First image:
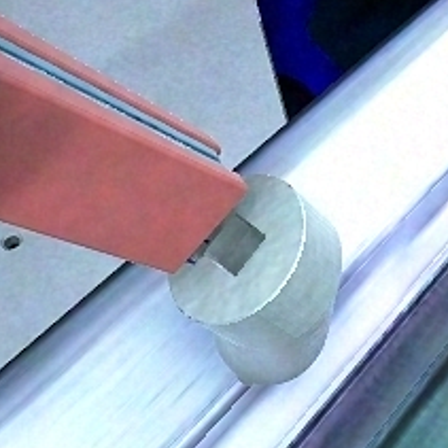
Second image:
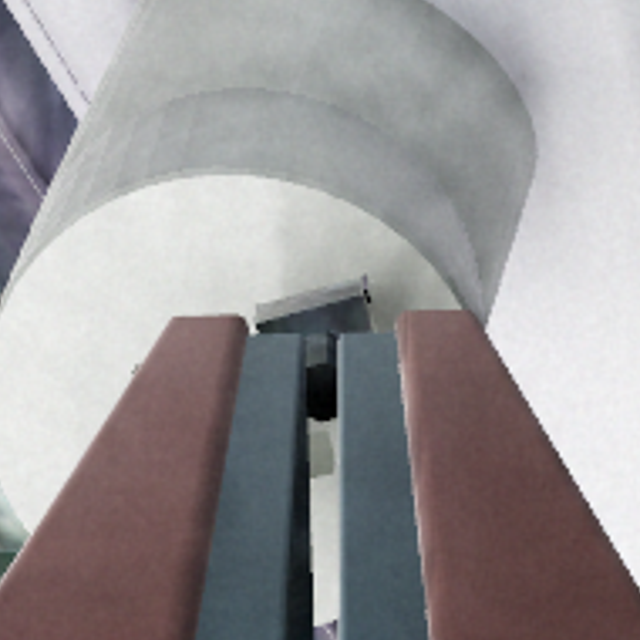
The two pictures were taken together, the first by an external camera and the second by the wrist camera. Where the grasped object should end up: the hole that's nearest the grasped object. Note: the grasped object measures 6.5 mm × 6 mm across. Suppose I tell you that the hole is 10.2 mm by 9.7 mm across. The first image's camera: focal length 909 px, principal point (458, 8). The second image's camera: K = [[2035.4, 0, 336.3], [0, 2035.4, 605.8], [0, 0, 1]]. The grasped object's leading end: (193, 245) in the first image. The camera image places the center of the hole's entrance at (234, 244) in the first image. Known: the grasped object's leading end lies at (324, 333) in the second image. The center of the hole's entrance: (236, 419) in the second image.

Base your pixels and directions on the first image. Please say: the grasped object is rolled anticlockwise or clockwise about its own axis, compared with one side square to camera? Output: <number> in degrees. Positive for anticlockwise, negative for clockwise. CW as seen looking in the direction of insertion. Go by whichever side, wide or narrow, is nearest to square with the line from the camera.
-8
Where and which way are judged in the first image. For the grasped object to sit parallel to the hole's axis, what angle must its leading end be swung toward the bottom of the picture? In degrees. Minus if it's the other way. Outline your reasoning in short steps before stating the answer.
Leading end at (193, 245)
10 mm back along its center line: (157, 228)
If it were straight, that would be at (162, 224)
The difference has a component of 5.5 px toward the bottom of the picture
At about 5.77 px/mm, that's 5.5 / 5.77 = 1.0 mm
Its tail end leans asin(1.0 / 10) = 6° that way, so its leading end points toward the top of the picture
Final answer: +6
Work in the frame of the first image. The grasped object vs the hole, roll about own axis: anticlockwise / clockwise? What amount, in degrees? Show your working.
Across its leading end, its midline runs from (185, 257) to (201, 233)
Matched to the hole, that would run from (184, 257) to (201, 233)
So it's rolled about 1° anticlockwise
Final answer: anticlockwise, 1 degree
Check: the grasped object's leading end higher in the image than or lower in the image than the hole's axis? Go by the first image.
lower
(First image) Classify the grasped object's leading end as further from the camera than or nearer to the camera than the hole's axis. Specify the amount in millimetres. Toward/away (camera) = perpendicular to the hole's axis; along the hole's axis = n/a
further, 7.0 mm
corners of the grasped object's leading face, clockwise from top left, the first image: (192, 226), (210, 240), (194, 265), (176, 250)
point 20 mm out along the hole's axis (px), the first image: (173, 200)
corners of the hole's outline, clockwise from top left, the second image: (129, 365), (297, 326), (339, 472), (177, 508)
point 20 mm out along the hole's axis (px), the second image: (211, 589)
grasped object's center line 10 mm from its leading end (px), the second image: (323, 388)
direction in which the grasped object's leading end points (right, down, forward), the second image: [0.00, -0.41, 0.91]
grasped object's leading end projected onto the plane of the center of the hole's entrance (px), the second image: (324, 320)
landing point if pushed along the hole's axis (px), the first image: (198, 249)
